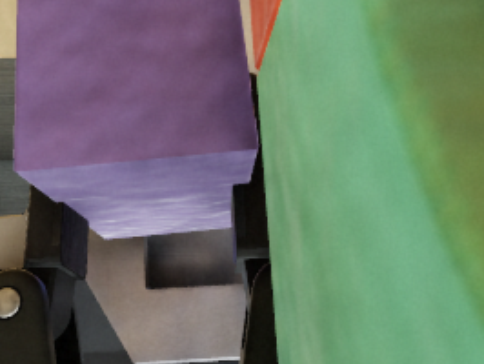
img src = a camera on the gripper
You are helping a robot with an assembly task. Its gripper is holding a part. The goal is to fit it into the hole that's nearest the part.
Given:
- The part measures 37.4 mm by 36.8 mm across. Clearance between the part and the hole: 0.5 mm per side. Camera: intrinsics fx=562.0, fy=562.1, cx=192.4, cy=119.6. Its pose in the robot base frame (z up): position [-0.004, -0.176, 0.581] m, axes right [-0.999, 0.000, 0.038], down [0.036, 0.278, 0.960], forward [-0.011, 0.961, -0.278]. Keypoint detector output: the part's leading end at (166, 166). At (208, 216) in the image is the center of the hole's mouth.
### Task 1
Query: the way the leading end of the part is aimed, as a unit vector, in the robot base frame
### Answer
[-0.03, 1.00, 0.06]

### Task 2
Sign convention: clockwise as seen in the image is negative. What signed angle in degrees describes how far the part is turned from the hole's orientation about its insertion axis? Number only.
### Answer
2

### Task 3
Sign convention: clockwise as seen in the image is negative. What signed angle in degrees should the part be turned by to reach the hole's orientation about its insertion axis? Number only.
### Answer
-2

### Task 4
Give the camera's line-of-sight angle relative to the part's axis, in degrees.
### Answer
15

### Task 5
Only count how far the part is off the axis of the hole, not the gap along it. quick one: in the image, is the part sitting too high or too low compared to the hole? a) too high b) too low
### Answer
a

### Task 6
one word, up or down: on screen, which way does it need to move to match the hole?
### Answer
down

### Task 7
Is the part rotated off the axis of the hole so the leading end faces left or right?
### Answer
right

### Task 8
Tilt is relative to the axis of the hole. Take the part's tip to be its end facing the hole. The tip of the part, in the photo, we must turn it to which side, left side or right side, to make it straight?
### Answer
left

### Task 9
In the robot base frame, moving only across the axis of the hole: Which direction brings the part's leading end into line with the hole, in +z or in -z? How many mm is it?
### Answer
14 mm +z

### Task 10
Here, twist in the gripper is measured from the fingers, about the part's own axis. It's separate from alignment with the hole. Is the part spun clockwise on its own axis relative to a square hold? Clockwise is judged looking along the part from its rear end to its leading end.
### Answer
no

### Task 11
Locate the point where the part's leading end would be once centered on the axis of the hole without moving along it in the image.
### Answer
(209, 213)

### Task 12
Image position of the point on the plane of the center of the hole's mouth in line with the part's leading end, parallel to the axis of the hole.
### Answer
(167, 171)

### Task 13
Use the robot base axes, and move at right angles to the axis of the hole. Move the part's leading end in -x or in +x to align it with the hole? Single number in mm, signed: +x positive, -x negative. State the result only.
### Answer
-12

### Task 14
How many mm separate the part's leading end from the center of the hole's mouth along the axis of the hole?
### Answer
Hard to tell when looking along the axis: roughly 0 to 18 mm. A side view would settle it.

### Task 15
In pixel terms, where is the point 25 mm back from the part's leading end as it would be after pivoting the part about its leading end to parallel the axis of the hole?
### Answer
(161, 146)

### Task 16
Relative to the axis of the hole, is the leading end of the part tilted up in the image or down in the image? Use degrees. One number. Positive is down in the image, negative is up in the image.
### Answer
3

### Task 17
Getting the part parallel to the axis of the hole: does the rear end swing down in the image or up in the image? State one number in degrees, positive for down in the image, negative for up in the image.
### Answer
3
